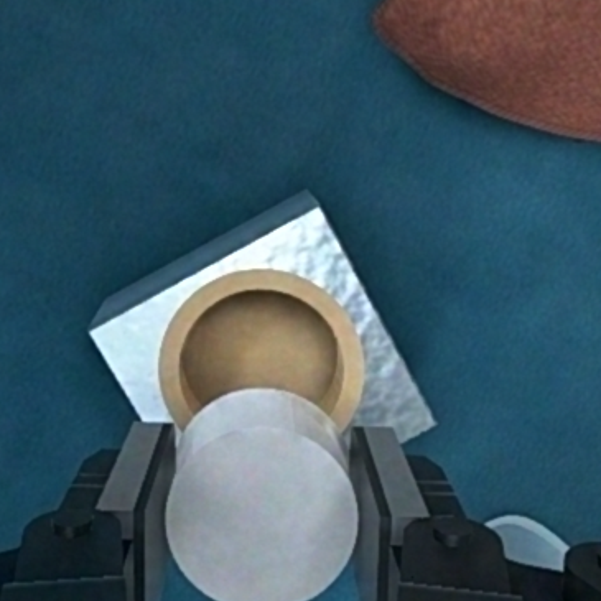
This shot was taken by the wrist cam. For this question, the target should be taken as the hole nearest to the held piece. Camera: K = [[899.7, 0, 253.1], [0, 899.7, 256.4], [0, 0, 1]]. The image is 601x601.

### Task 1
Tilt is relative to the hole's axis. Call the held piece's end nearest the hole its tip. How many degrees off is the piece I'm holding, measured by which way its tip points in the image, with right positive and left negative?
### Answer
3°
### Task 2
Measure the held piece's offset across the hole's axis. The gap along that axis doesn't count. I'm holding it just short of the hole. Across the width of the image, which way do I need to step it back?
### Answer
To the right.
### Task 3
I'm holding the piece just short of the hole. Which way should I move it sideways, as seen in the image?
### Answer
Right.
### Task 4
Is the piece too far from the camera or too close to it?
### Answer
Too far from the camera, by 12 mm.
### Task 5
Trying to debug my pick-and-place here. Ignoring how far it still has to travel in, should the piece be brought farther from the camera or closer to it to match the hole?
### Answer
Closer
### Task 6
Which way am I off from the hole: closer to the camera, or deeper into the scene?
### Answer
Deeper into the scene.
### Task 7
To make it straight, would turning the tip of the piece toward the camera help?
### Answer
Yes
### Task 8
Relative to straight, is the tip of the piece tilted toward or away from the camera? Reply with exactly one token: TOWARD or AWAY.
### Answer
AWAY
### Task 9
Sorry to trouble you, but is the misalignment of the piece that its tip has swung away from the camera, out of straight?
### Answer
Yes
